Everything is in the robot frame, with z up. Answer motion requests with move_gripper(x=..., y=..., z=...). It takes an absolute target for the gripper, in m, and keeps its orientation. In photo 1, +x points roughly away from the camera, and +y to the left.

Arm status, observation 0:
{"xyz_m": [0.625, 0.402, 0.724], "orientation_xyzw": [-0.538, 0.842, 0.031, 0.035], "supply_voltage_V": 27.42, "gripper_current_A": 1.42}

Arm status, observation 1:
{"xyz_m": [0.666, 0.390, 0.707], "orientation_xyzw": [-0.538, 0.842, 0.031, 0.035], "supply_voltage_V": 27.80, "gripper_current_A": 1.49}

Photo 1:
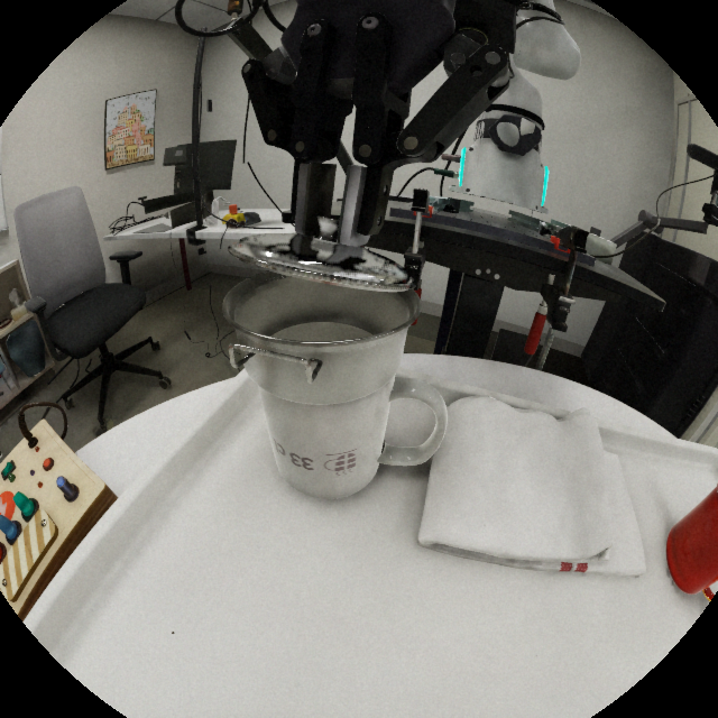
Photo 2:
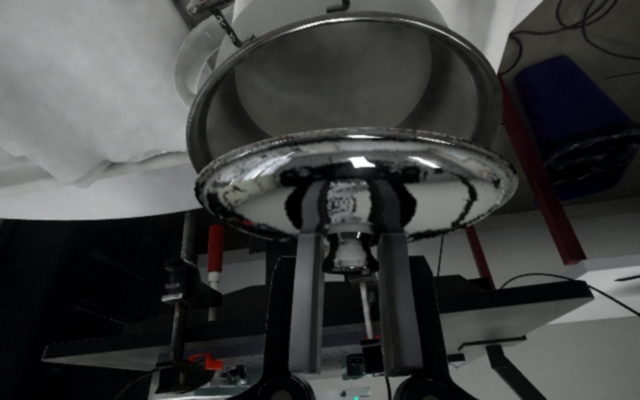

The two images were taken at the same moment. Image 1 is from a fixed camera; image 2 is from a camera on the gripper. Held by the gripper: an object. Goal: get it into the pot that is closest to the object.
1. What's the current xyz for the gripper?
[0.666, 0.390, 0.707]
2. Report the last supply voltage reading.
27.80 V
